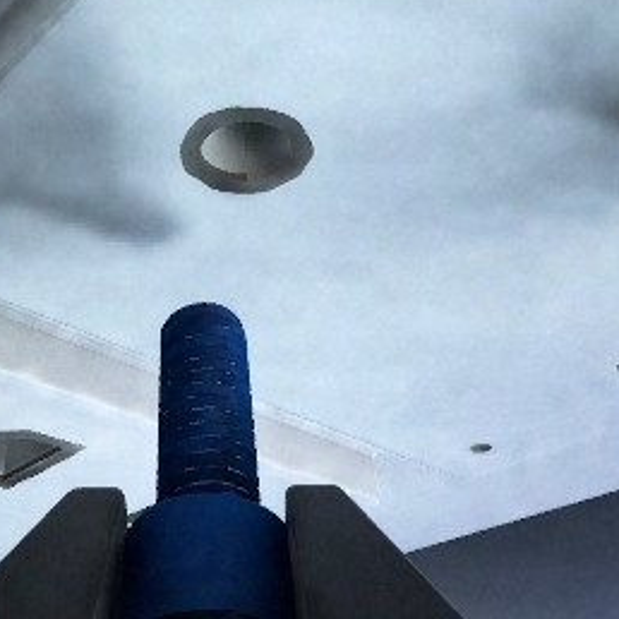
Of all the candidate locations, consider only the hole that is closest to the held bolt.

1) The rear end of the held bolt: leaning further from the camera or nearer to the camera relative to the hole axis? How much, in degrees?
Nearer, 17 degrees

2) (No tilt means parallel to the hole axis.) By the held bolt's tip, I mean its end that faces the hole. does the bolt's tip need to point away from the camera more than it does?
no

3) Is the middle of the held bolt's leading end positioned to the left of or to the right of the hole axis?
Left

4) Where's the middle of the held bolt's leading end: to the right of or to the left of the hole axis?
Left

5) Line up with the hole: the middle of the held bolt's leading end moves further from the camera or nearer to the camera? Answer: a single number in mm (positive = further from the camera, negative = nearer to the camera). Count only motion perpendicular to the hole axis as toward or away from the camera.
-12.9

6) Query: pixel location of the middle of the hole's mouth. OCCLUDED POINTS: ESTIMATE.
(246, 152)

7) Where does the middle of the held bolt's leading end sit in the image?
(203, 335)

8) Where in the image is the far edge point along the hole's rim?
(246, 181)

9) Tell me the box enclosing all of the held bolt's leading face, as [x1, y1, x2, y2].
[160, 302, 246, 365]

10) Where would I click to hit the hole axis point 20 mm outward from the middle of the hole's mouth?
(262, 351)

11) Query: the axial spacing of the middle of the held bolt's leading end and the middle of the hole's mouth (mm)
11.7 mm

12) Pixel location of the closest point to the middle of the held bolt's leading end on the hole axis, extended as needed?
(255, 259)

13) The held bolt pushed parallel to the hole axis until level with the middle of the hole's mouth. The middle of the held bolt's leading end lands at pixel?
(200, 231)
